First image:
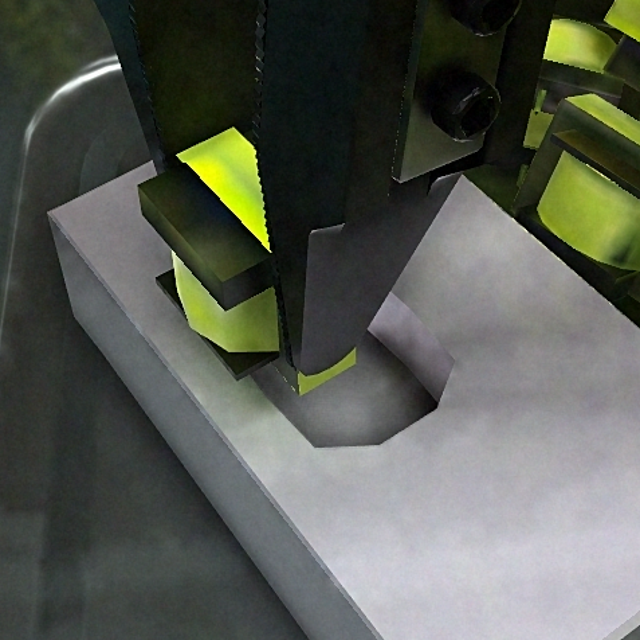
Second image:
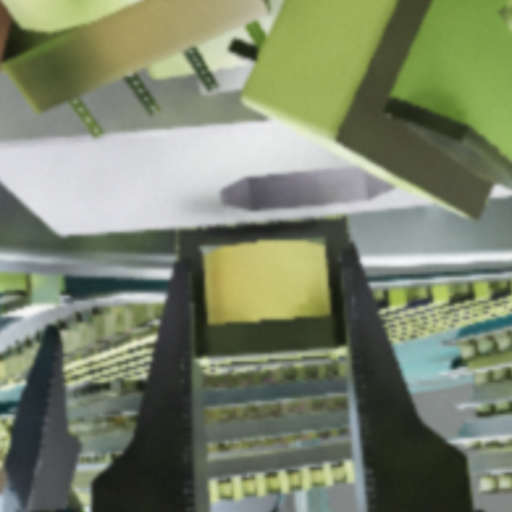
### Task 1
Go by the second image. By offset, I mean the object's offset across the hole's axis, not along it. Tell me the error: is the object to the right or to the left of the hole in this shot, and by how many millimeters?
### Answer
To the left, 7.3 millimeters

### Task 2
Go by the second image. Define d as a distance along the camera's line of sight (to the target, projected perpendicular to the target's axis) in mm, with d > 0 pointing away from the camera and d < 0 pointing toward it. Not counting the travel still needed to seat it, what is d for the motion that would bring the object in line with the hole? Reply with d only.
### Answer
-4.9

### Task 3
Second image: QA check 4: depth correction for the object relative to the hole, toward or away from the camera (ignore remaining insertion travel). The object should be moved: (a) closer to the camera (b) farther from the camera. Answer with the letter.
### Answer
a
